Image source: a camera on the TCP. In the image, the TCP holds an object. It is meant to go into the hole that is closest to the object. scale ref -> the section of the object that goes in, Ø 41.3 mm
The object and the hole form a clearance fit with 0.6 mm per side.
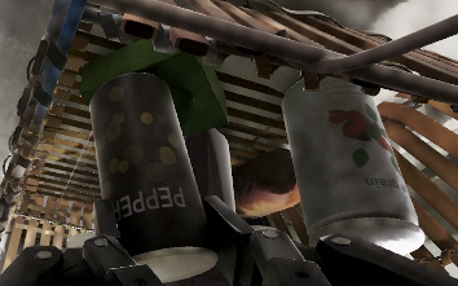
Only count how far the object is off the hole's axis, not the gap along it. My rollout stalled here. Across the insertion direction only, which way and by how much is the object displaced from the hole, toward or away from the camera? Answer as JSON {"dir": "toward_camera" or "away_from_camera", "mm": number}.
{"dir": "toward_camera", "mm": 17.2}
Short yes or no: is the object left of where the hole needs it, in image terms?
Yes
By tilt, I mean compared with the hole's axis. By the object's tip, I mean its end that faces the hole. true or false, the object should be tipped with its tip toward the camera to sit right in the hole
false
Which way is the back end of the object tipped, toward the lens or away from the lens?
Away from the lens
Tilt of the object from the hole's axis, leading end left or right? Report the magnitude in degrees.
Left, 11.7°
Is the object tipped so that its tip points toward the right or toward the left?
Its tip points toward the left.
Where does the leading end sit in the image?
(128, 99)
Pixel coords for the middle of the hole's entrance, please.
(156, 109)
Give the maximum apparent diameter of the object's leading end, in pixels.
80 px
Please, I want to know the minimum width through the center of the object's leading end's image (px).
50 px
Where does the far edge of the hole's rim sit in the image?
(155, 133)
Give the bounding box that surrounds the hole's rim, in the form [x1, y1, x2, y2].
[118, 81, 196, 132]
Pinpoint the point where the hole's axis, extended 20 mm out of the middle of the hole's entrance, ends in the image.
(156, 137)
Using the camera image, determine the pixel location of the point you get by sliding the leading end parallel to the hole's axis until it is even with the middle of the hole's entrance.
(129, 87)
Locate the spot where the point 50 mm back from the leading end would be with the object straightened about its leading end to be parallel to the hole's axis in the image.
(124, 181)
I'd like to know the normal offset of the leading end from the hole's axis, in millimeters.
22.7 mm
